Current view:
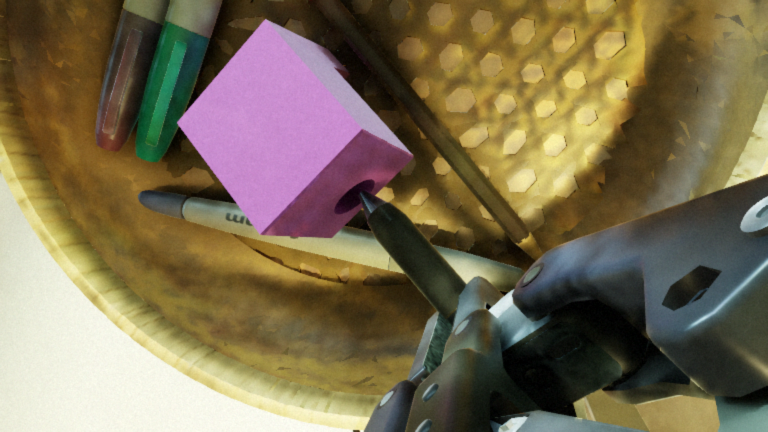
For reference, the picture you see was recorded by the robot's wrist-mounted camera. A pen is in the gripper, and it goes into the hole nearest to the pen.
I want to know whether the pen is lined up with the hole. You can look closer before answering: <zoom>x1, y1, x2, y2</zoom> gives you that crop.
<zoom>310, 100, 460, 250</zoom>
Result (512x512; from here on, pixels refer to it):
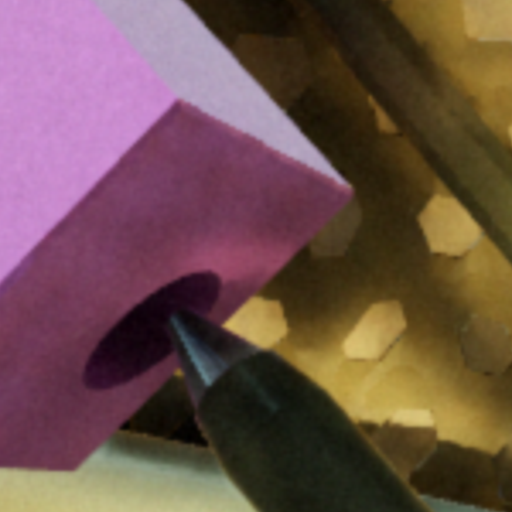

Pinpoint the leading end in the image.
(175, 315)

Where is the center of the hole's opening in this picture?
(152, 331)

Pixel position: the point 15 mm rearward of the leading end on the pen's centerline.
(284, 443)

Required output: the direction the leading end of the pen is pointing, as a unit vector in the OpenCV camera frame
[-0.62, -0.73, 0.29]

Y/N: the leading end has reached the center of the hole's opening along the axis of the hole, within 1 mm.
Yes

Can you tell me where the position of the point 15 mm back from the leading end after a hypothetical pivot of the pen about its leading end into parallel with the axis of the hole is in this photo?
(283, 444)

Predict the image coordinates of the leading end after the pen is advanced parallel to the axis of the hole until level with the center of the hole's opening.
(173, 313)
